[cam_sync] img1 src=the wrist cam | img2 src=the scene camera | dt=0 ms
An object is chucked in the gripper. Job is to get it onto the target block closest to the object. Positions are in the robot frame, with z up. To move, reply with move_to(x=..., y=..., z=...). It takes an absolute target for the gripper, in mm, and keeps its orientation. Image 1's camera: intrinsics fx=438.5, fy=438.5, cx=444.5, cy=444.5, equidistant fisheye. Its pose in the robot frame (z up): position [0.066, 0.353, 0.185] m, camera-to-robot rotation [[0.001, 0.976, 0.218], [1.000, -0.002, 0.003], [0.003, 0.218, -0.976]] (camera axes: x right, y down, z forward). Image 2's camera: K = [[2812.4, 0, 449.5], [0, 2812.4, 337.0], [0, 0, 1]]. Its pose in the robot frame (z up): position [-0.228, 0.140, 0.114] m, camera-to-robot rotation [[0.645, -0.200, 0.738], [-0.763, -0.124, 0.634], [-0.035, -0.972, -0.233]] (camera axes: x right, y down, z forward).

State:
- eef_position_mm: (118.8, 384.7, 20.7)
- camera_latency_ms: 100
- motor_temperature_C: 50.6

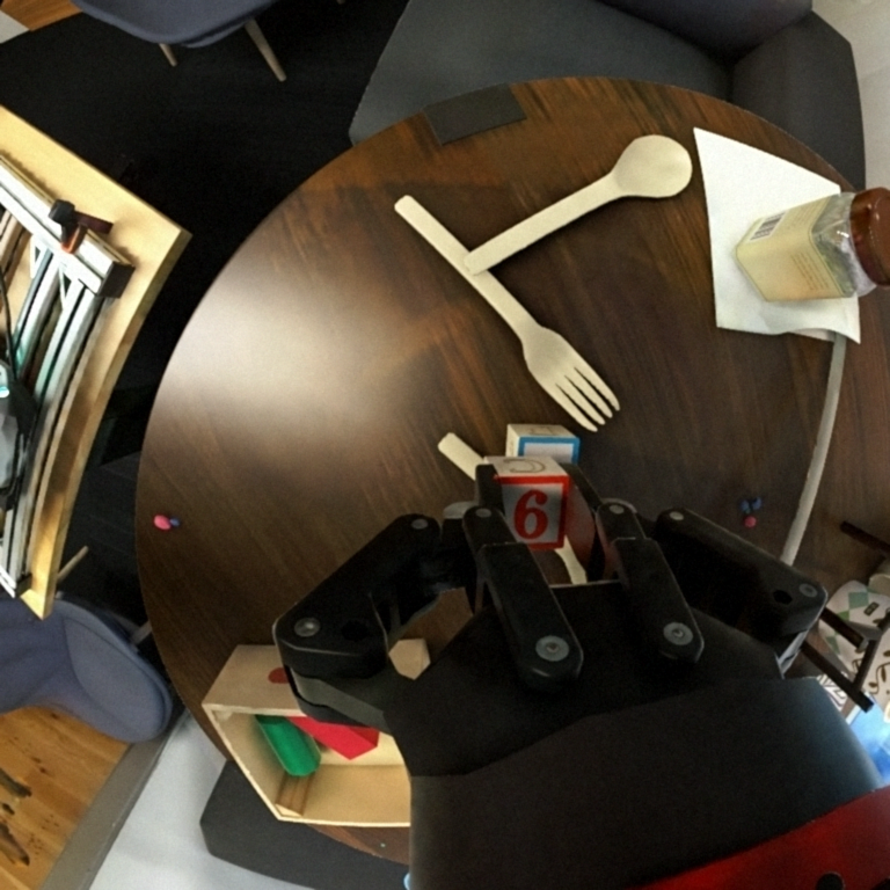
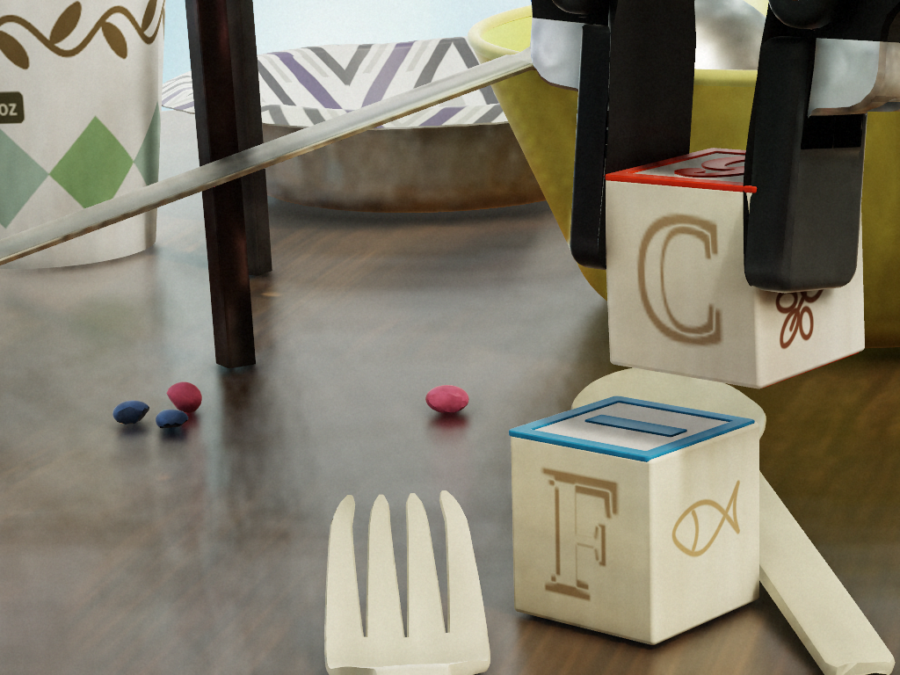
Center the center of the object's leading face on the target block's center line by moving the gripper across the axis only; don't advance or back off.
move_to(x=112.6, y=400.7, z=20.7)
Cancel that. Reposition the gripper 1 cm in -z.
move_to(x=118.8, y=384.7, z=10.7)
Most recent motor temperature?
50.6 C
